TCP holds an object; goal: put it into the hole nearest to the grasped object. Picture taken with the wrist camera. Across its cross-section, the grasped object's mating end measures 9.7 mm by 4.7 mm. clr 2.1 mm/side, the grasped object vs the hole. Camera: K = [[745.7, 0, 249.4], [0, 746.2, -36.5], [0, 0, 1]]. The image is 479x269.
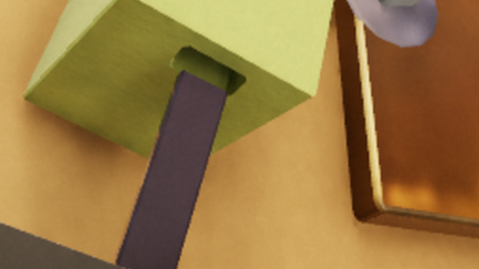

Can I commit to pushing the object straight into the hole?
No. Swing the object's tail end 3.1° to the near side, pivoting on its leading end. Twist it 3.2° clockwise, as seen from its tail end. Move the object 2.4 mm to the far side. Then slide it straight in.
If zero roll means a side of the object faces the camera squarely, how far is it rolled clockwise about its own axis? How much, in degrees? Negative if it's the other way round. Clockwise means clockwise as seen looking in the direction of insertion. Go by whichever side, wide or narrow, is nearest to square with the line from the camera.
17.6
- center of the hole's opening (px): (207, 72)
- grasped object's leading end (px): (202, 83)
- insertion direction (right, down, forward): [0.22, -0.74, 0.64]
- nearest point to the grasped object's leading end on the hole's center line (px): (202, 90)
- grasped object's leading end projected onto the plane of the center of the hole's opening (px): (208, 64)
